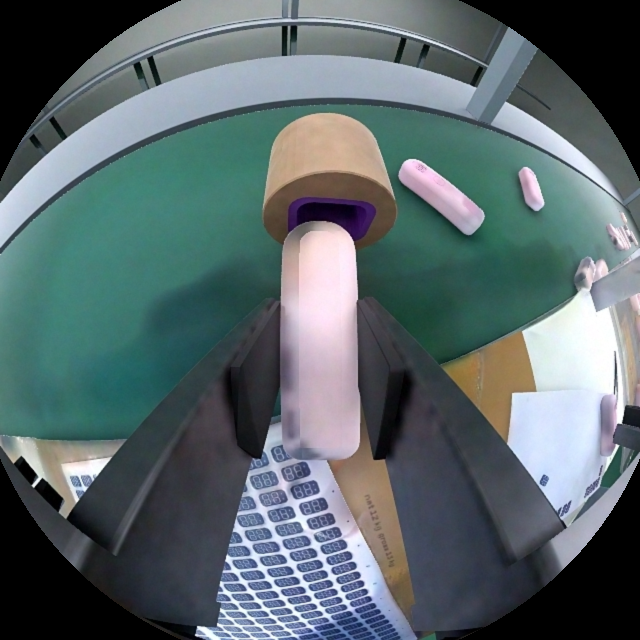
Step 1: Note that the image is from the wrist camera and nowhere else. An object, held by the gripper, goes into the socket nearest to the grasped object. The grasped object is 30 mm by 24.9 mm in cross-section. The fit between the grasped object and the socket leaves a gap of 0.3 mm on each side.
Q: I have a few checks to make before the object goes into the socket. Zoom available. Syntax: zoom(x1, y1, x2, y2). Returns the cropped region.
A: zoom(170, 190, 550, 570)
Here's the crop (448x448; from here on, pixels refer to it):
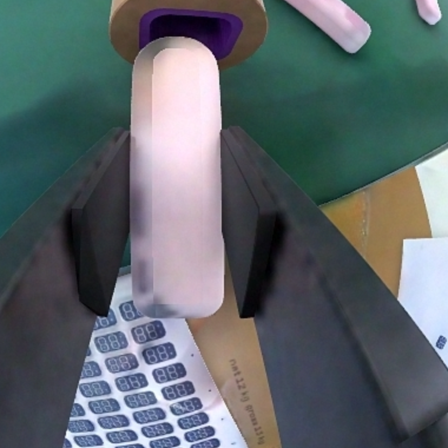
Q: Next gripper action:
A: Tilt the object's back end 6° toward the camera, pivoting on its leading end. Roll it 6° clockwise, as seen from its back end. Shift the object 5.6 mm right and 1.7 mm toward the camera. Then guide it straight in.
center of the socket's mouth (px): [189, 37]
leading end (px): [175, 47]
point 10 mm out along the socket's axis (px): [190, 58]
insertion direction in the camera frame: [-0.03, -0.97, 0.25]
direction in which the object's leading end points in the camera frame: [-0.01, -0.99, 0.15]
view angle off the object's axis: 60°
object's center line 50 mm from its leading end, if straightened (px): [180, 177]
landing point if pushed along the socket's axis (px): [174, 41]
